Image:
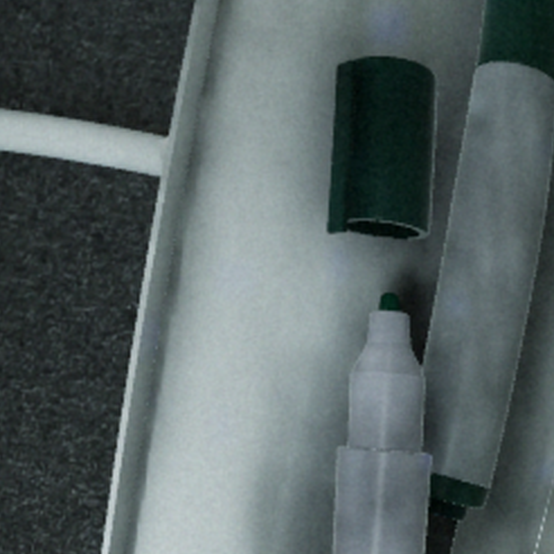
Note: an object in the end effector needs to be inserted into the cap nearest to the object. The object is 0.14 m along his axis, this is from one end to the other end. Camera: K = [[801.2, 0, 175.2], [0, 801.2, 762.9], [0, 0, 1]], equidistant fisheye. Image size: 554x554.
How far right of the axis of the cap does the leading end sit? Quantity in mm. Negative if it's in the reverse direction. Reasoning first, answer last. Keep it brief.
Leading end at (390, 292), cap at (381, 229)
Gap along the axis ≈ 12.2 mm
Pushed straight in, it lands at (394, 230)
Its miss has a component of 13.2 px right
Scale that way ≈ 5.51 px/mm
Offset = 13.2 / 5.51 = 2.4 mm
Final answer: +2.4
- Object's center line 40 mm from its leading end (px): (381, 502)
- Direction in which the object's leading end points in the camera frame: [0.01, -0.92, -0.39]
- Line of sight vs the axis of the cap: 78°
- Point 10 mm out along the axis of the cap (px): (377, 280)
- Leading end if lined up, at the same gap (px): (376, 291)
